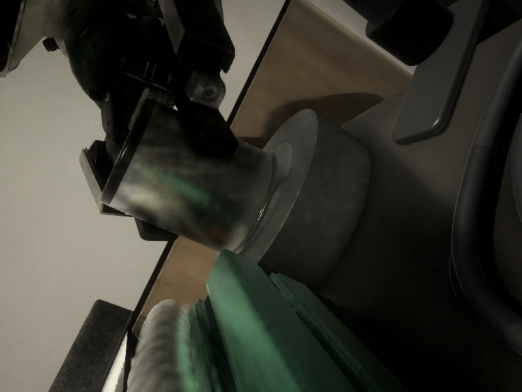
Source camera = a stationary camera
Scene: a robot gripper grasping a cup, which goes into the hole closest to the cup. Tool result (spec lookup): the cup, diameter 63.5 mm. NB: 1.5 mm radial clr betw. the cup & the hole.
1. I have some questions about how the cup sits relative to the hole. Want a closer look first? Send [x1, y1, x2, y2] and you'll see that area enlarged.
[70, 90, 310, 330]
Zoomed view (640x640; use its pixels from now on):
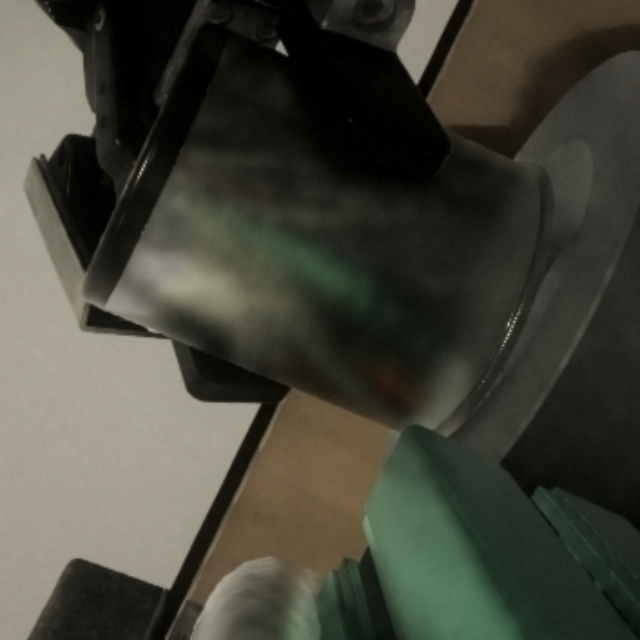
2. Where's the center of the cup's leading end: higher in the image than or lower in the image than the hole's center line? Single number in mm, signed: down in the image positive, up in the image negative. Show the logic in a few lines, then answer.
Leading end at (472, 302), hole at (503, 282)
Gap along the axis ≈ 3.6 mm
Pushed straight in, it lands at (487, 310)
Its miss has a component of 32.5 px down in the image
Scale that way ≈ 4.81 px/mm
Offset = 32.5 / 4.81 = 6.8 mm
So: 6.8
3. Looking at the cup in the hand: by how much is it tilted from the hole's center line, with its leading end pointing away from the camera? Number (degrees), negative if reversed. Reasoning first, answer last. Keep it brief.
If it were straight, the cup would be seen about 76° from end-on
It's seen about 70° from end-on
Its back end leans 76 - 70 = 6° towards the camera, so its leading end points away from the camera
So: 6
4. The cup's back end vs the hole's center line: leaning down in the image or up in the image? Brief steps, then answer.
Leading end at (472, 302)
50 mm back along its center line: (245, 201)
If it were straight, that would be at (249, 189)
The difference has a component of 11.9 px down in the image
At about 5.21 px/mm, that's 11.9 / 5.21 = 2.3 mm
Its back end leans asin(2.3 / 50) = 3° that way, so its leading end points up in the image
So: Down
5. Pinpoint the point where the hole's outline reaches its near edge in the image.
(549, 302)
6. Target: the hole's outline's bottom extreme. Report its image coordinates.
(430, 425)
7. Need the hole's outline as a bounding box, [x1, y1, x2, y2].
[425, 140, 592, 429]
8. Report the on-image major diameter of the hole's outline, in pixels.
324 px
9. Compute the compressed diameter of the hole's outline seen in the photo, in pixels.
86 px
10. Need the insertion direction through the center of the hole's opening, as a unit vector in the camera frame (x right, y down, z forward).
[0.85, 0.44, 0.27]
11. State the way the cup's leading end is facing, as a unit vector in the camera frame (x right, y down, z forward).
[0.85, 0.39, 0.36]
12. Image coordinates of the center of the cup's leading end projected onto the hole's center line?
(488, 274)
